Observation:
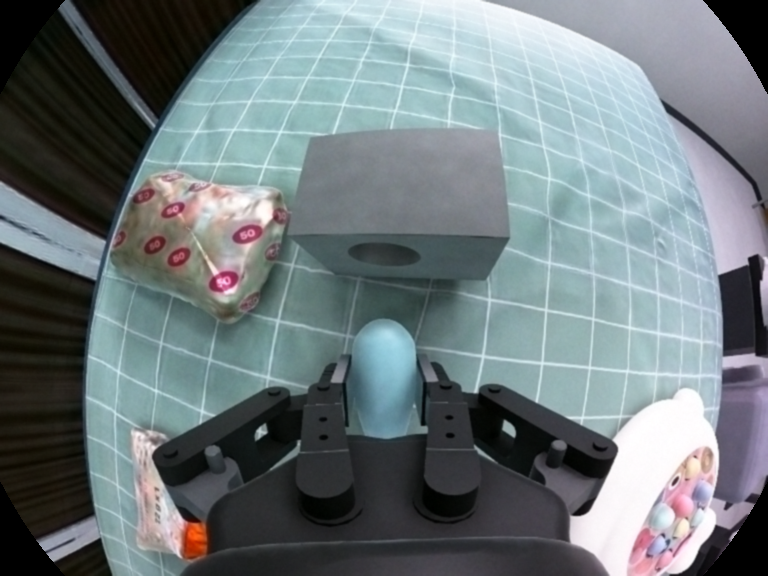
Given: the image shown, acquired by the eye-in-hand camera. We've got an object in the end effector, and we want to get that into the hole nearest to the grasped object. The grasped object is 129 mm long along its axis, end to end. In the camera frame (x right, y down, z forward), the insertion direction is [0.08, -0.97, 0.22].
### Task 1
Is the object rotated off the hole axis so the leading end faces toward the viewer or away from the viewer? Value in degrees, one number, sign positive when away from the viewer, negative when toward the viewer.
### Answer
-3

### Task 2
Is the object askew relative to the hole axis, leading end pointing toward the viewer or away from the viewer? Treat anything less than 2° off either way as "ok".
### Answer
Toward

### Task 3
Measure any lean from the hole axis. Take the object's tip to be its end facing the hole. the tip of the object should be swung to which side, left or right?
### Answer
right

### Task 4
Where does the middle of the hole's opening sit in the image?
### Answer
(384, 255)

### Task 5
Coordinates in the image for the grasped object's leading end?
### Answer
(383, 318)

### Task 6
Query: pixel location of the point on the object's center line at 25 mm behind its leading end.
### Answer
(384, 369)

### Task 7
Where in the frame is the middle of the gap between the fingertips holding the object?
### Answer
(383, 376)

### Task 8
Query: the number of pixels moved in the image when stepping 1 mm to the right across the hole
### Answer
2.0

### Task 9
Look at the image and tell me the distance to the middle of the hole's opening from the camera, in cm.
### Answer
15.0 cm

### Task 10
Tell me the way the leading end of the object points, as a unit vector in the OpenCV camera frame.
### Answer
[-0.02, -0.99, 0.17]

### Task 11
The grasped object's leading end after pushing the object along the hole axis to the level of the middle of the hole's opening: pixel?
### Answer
(388, 257)

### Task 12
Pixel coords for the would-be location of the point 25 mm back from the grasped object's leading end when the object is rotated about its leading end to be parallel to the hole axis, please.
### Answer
(378, 369)
